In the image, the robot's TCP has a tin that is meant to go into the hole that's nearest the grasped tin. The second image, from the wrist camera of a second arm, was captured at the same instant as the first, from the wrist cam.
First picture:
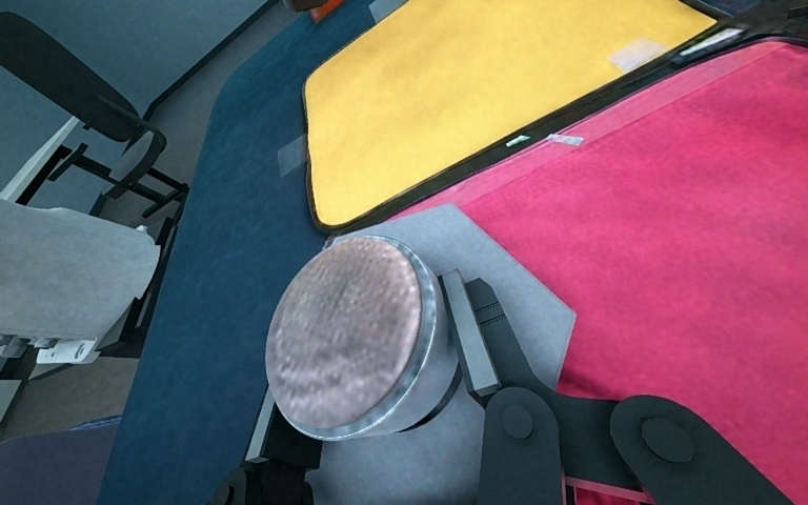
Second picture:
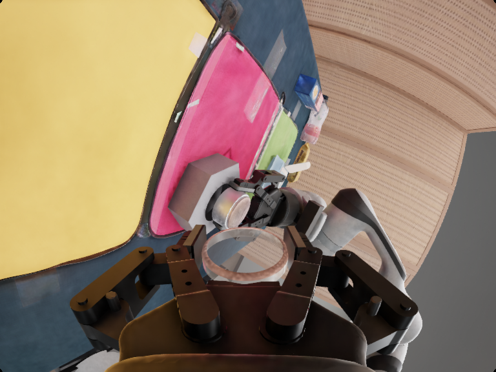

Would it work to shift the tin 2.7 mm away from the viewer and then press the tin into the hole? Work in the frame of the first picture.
No. Tilt the tin's rear end 4° toward the bottom of the picture and 2° toward the viewer, pivoting on its leading end. Then make that move, and slide it straight in.
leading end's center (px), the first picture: [383, 336]
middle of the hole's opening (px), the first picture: [389, 338]
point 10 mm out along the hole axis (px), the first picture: [377, 334]
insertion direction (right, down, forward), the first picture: [0.42, 0.40, 0.81]
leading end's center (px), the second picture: [224, 204]
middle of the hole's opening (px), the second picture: [218, 202]
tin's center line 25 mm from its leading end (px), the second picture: [238, 212]
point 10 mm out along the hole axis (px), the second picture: [223, 205]
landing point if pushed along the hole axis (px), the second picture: [219, 201]
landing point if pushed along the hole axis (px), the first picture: [395, 340]
